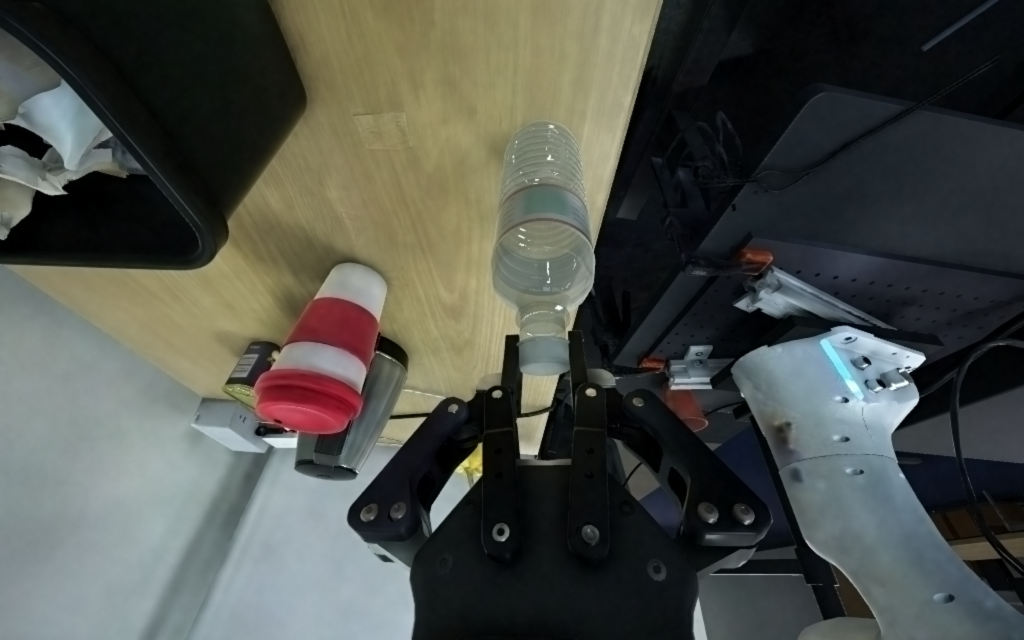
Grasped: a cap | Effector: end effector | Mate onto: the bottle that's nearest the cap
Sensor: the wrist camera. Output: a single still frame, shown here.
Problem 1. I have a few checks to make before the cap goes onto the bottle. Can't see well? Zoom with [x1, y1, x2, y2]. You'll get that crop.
[490, 290, 600, 400]
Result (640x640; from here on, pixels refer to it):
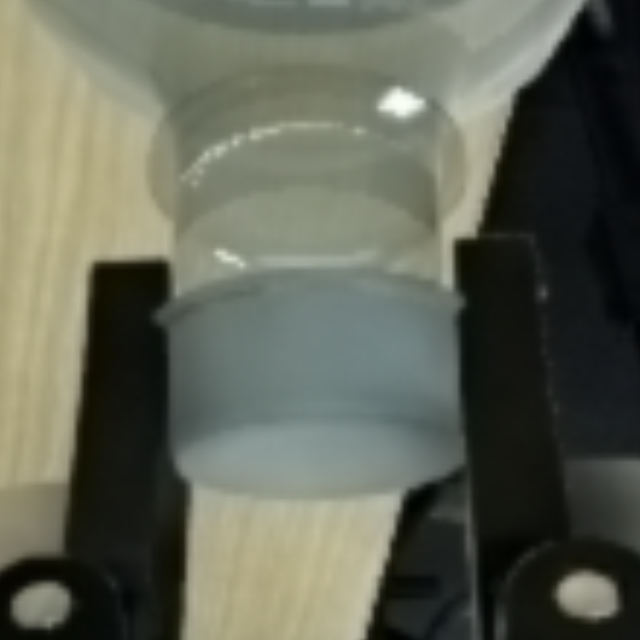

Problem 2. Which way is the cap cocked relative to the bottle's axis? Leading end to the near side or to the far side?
Near side

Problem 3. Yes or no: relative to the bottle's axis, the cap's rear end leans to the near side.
No

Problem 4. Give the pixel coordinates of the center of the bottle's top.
(307, 207)

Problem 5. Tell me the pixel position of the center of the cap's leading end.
(312, 327)

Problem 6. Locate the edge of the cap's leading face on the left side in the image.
(147, 332)

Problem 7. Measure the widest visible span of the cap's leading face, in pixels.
332 px

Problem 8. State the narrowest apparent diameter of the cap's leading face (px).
115 px

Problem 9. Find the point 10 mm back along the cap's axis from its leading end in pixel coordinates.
(316, 435)

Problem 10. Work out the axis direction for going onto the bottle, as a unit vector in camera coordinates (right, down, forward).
[0.05, -0.79, 0.61]

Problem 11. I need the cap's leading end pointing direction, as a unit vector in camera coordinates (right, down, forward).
[0.00, -0.91, 0.42]

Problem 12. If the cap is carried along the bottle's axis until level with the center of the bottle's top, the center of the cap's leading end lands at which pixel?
(311, 187)

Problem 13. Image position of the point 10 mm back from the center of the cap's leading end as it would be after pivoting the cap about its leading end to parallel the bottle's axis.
(312, 425)
